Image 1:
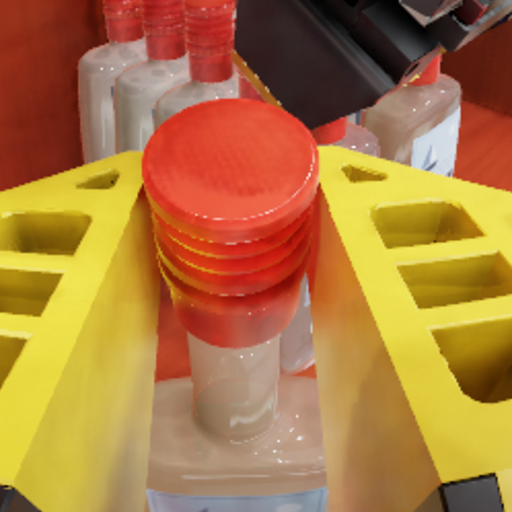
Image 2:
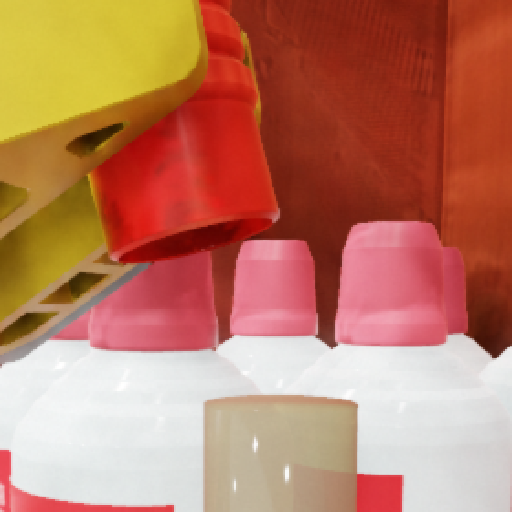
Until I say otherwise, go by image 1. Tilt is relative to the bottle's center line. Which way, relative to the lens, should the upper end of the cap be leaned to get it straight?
Away from the lens
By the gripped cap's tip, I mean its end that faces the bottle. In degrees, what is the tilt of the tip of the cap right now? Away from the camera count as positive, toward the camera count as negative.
+15°
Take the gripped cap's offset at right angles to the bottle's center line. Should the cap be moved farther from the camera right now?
Yes
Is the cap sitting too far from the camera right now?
No
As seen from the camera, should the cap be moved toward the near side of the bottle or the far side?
far
